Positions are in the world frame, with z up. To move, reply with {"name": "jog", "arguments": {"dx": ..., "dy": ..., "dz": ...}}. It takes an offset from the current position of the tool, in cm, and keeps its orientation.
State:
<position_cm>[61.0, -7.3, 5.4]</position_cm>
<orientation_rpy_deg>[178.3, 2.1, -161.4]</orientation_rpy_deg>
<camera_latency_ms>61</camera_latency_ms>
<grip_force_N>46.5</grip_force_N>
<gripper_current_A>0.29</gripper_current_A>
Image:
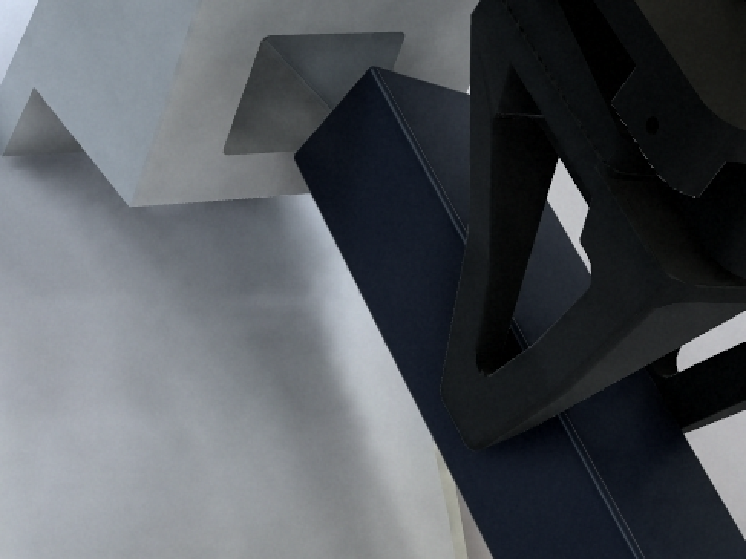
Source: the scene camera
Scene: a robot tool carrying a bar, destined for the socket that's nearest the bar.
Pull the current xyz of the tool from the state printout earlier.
[61.0, -7.3, 5.4]
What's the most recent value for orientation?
[178.3, 2.1, -161.4]
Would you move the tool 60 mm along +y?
{"name": "jog", "arguments": {"dx": 0.0, "dy": 6.0, "dz": 0.0}}
